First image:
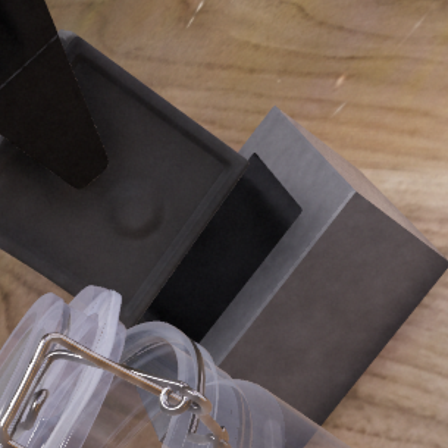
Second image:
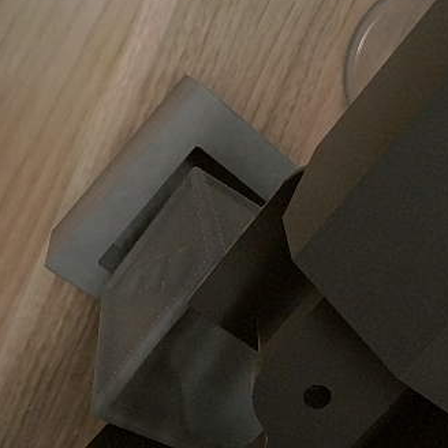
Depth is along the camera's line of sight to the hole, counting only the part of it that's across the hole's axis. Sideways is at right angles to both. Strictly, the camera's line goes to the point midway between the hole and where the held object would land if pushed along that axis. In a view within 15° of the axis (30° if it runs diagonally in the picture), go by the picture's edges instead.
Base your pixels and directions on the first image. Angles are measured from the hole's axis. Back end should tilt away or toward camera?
toward
